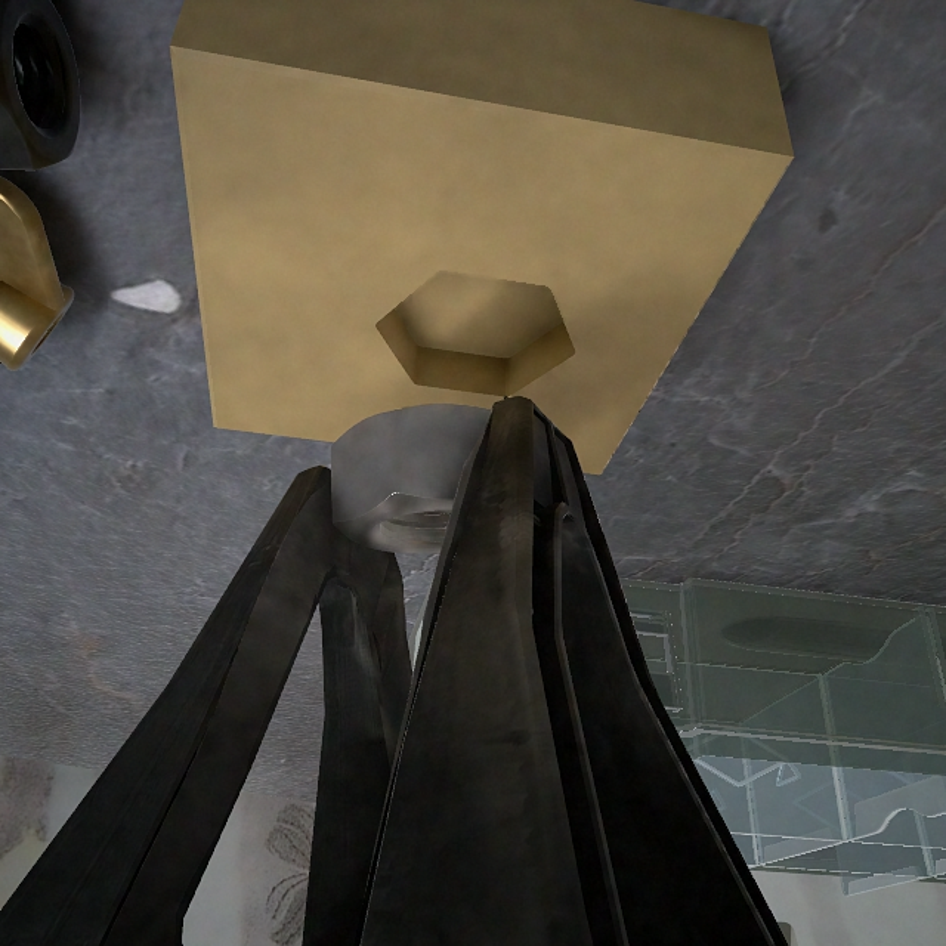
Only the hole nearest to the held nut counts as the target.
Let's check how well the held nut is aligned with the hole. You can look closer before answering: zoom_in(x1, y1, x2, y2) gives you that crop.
zoom_in(180, 90, 630, 540)
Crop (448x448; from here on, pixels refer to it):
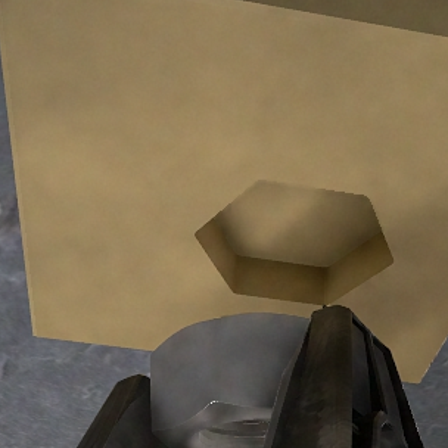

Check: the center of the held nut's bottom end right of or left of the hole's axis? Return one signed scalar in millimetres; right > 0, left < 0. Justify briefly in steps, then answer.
Leading end at (250, 346), hole at (295, 248)
Gap along the axis ≈ 19.6 mm
Pushed straight in, it lands at (258, 232)
Its miss has a component of 38.4 px left
Scale that way ≈ 6.82 px/mm
Offset = 38.4 / 6.82 = 5.6 mm
Answer: -5.6

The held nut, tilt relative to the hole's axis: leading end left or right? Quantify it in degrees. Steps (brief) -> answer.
Leading end at (250, 346)
10 mm back along its center line: (255, 417)
If it were straight, that would be at (246, 411)
The difference has a component of 8.8 px right
At about 7.73 px/mm, that's 8.8 / 7.73 = 1.1 mm
Its back end leans asin(1.1 / 10) = 6° that way, so its leading end points left
Answer: 6° left

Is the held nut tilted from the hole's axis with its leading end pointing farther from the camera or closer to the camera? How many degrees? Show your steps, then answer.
If it were straight, the held nut would be seen about 57° from end-on
It's seen about 68° from end-on
Its back end leans 68 - 57 = 11° farther from the camera, so its leading end points closer to the camera
Answer: 11° closer

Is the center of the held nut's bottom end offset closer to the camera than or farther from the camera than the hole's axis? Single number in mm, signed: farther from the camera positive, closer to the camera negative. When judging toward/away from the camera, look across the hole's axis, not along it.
-3.1

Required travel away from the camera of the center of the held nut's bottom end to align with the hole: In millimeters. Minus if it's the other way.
+3.1

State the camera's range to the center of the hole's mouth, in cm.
13.6 cm

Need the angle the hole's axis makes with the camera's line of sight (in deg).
51

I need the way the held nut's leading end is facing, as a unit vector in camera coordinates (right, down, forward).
[-0.07, -0.94, 0.34]

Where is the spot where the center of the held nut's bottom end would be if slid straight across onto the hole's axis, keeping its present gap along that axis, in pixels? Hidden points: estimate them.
(291, 360)
